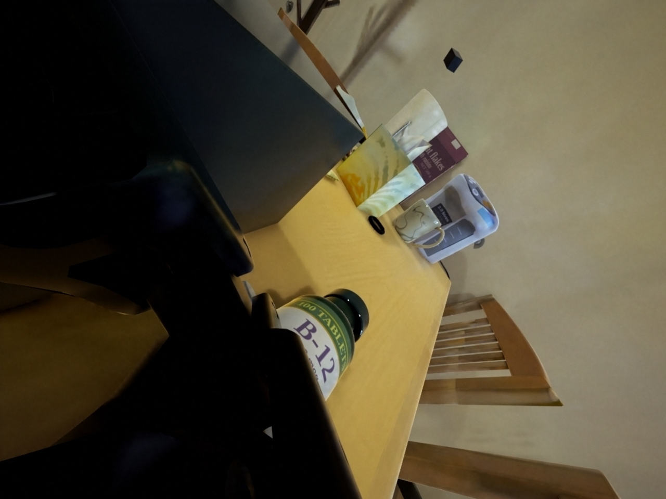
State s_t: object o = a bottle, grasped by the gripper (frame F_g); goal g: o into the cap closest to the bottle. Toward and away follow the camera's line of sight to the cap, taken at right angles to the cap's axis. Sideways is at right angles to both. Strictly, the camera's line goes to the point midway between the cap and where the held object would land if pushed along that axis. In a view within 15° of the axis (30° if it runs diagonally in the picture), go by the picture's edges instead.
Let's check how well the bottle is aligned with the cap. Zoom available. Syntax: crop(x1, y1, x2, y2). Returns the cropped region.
crop(280, 270, 380, 370)
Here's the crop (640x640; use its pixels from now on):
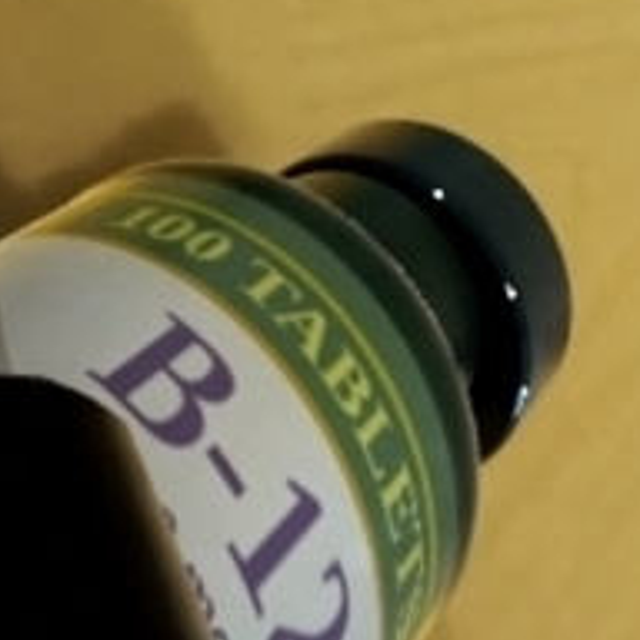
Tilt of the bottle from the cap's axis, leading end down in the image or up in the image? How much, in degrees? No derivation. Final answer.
0.6° up
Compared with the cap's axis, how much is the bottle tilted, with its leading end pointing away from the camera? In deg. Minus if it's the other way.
+0.7
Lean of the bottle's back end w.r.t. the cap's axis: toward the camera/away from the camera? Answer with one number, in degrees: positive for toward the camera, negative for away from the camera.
+0.7
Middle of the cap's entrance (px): (364, 323)
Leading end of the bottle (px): (353, 302)
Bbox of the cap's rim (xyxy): [250, 192, 490, 454]
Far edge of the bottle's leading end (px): (277, 372)
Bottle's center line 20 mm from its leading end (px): (258, 389)
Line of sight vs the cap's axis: 39.4°
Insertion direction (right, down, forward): [0.49, -0.13, 0.86]
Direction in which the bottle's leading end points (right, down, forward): [0.48, -0.13, 0.87]
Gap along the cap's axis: 0.11 cm
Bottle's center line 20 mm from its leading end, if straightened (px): (256, 389)
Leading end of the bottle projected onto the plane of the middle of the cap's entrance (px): (358, 298)
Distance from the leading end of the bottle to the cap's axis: 0.30 cm
